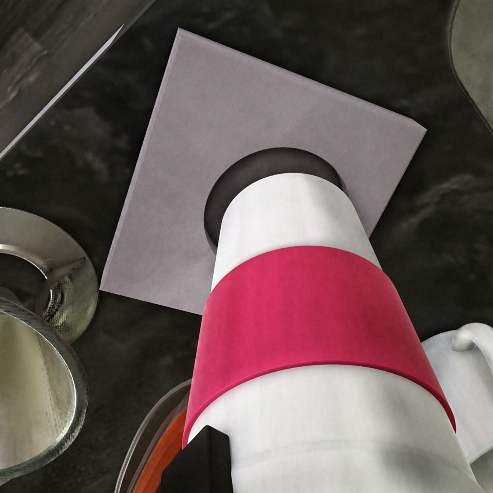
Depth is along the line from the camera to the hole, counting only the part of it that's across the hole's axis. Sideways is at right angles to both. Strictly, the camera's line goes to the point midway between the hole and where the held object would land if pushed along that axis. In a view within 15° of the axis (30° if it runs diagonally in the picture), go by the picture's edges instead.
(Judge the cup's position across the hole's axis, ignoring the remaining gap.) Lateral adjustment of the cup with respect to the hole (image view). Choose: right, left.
Left
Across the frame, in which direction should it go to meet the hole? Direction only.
left
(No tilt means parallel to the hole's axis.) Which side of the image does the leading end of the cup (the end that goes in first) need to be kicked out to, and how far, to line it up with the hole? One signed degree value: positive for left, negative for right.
8°
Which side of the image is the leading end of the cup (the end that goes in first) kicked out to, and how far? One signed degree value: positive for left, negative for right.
-8°
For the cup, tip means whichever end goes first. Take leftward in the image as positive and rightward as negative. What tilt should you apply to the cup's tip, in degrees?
8°
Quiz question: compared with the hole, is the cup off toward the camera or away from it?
Away from it
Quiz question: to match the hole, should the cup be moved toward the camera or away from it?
Toward it
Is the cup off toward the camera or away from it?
away
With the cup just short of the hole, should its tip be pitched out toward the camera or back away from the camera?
Back away from the camera
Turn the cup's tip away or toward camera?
away
